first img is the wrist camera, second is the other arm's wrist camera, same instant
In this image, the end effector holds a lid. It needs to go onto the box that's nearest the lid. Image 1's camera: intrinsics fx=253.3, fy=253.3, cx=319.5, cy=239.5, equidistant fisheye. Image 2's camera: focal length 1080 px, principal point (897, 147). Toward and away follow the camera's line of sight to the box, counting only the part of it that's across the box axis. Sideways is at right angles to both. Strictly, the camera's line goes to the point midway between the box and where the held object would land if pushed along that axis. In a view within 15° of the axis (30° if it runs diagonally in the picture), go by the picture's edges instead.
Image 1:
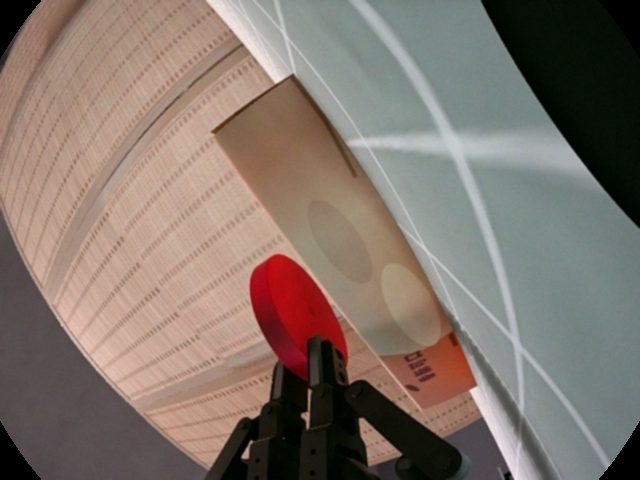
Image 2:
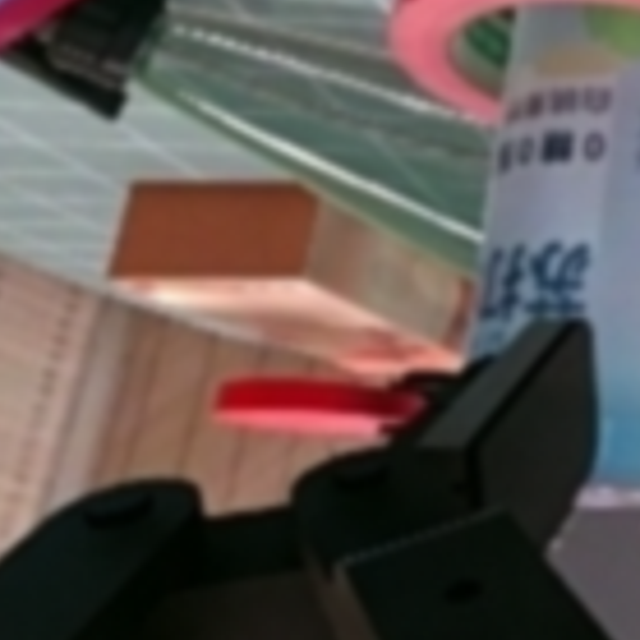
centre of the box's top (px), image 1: (341, 284)
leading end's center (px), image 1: (312, 311)
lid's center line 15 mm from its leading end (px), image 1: (295, 320)
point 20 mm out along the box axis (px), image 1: (317, 298)
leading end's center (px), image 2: (325, 393)
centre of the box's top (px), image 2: (331, 335)
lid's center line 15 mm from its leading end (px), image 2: (319, 423)
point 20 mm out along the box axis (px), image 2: (323, 373)
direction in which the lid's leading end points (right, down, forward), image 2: [0.01, -0.93, 0.37]
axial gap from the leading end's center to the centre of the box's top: 29.1 mm
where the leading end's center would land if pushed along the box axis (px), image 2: (336, 338)
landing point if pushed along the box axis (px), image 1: (347, 291)
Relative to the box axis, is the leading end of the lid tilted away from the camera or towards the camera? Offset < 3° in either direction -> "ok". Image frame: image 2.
ok
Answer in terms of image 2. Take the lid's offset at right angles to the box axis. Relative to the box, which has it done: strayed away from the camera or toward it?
away
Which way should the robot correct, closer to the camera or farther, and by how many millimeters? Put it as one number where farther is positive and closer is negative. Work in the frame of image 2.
-6.9 mm
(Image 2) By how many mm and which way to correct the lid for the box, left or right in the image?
2.5 mm left
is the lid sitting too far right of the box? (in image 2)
yes
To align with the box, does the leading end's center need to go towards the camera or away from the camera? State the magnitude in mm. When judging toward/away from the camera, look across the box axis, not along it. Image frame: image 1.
Can't tell exactly from this view: somewhere between 8.0 mm towards and 7.0 mm away. I'd look again from closer, or from another side.
